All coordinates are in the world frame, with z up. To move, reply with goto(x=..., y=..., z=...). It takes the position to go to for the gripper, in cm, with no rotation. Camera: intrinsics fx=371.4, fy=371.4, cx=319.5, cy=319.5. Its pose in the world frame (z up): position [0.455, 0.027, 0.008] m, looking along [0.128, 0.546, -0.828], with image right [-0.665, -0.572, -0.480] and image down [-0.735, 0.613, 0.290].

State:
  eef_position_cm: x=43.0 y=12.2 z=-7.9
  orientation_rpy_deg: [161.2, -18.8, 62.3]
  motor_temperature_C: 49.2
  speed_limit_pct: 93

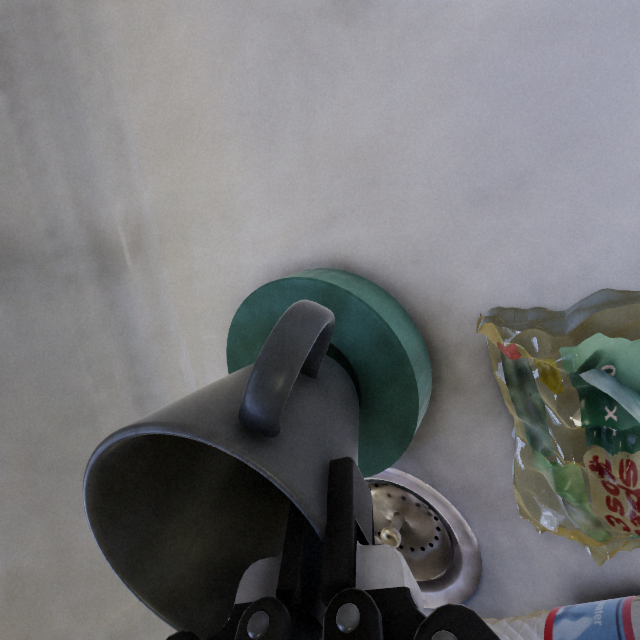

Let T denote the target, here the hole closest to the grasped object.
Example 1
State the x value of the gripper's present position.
43.0

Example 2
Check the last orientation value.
[161.2, -18.8, 62.3]

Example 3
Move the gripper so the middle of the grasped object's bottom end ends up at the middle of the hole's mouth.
goto(x=43.4, y=12.2, z=-8.6)

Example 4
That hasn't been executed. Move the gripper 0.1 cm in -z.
goto(x=43.0, y=12.2, z=-8.0)
